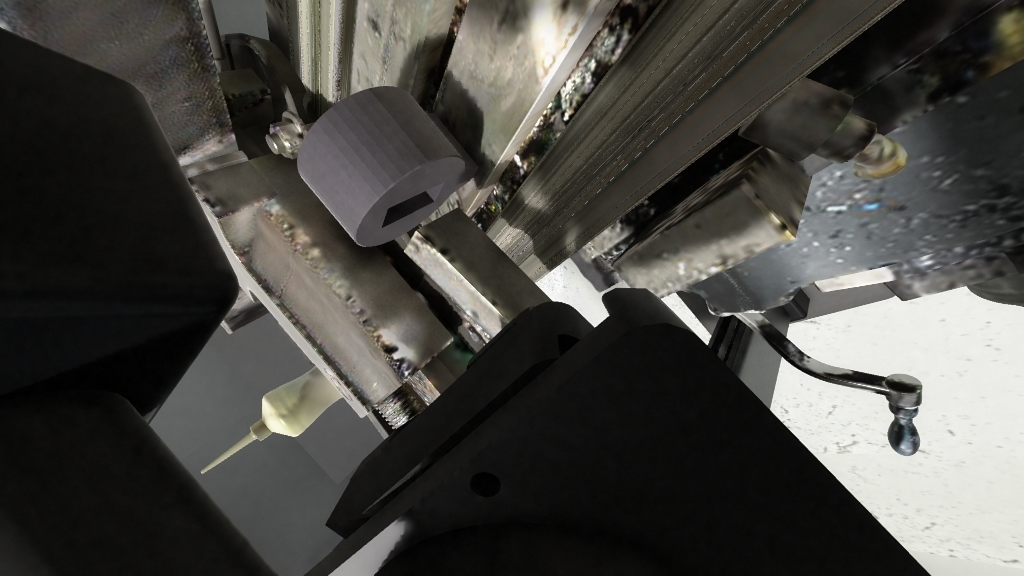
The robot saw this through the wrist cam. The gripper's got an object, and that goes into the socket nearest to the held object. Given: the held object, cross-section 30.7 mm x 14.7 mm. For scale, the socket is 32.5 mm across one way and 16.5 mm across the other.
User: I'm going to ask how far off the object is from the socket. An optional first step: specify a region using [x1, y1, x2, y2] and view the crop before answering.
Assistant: [270, 110, 520, 360]
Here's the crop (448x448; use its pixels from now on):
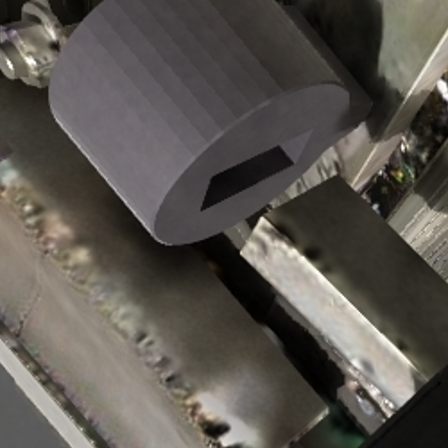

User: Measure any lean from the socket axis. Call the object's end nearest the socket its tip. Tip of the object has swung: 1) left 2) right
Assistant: 1

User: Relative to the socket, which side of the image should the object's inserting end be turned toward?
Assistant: Right

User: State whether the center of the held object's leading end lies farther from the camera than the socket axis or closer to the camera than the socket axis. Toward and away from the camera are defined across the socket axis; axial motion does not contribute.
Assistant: Closer

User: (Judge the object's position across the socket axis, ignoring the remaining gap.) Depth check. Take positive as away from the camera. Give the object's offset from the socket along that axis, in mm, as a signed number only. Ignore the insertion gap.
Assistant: -6.0

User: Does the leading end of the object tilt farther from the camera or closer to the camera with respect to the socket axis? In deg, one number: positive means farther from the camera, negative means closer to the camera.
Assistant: 0

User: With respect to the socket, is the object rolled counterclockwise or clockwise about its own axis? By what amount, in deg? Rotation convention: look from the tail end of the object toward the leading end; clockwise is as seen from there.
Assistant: Clockwise, 13°

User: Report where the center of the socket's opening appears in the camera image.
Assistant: [257, 169]

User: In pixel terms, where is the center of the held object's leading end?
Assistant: [290, 211]

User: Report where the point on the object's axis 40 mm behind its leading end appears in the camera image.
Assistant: [405, 324]

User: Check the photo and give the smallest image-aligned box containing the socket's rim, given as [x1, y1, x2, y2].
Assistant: [199, 128, 314, 212]

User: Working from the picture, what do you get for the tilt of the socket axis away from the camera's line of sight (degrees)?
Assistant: 71°

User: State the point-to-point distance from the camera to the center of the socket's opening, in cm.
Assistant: 16.8 cm

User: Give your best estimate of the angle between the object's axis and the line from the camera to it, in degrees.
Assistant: 76°

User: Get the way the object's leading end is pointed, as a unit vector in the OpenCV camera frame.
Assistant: [-0.71, -0.70, -0.04]

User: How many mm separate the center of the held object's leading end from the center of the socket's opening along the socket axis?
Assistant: 15.0 mm

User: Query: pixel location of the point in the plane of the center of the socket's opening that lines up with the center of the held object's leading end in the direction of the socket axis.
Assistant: [251, 164]

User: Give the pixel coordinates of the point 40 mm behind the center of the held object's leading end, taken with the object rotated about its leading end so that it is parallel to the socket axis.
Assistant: [393, 335]
